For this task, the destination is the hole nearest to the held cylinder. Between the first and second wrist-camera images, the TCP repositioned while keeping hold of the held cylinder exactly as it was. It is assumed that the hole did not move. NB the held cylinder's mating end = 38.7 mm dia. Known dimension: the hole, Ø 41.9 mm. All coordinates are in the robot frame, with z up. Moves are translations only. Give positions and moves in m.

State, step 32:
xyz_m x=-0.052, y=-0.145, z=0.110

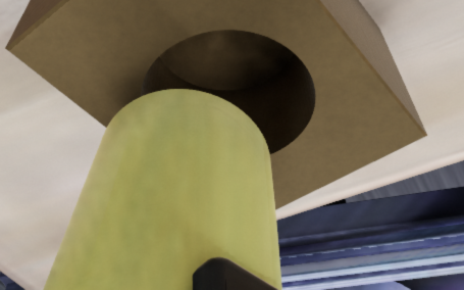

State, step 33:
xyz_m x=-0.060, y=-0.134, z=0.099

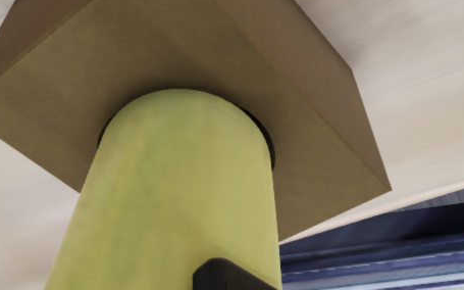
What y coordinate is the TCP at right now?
-0.134
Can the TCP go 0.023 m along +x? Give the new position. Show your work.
Now at x=-0.060, y=-0.134, z=0.099
Move by x=0.023, y=0.000, z=0.000
x: -0.060 + 0.023 = -0.037
y: -0.134 + 0.000 = -0.134
z: 0.099 + 0.000 = 0.099
Final answer: x=-0.037, y=-0.134, z=0.099
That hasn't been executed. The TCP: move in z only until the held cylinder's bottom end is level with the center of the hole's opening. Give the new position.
x=-0.060, y=-0.134, z=0.095
